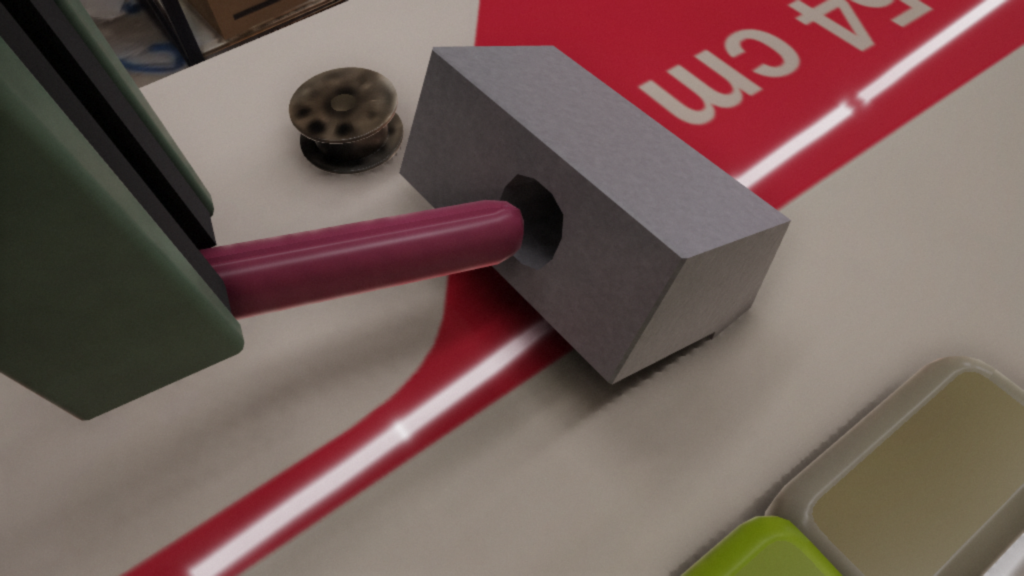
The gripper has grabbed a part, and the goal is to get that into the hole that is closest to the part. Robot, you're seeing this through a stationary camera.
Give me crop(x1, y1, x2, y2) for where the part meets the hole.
crop(300, 70, 610, 380)
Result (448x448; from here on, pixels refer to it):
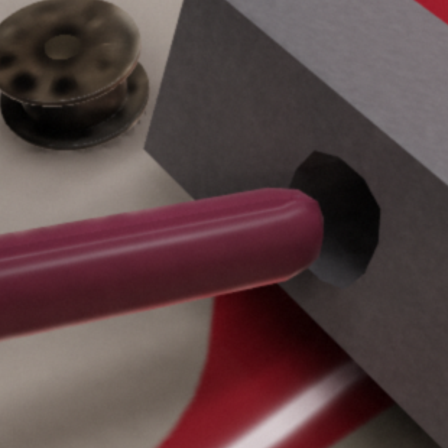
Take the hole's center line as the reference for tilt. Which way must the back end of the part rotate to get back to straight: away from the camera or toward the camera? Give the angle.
Toward the camera, 19°
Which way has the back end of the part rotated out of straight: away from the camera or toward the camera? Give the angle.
Away from the camera, 19°
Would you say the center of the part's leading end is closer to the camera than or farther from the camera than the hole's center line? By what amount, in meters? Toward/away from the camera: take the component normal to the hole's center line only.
0.0003 m closer
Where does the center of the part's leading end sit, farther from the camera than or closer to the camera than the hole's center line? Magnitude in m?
0.0003 m closer
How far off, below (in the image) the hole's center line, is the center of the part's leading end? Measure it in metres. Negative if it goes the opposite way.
0.0004
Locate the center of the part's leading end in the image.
(320, 225)
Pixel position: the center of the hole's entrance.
(329, 220)
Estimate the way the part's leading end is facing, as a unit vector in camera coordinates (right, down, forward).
[0.90, -0.21, 0.39]
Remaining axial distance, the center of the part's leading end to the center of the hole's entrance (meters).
0.0020 m
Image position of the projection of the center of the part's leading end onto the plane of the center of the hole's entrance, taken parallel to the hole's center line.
(332, 223)
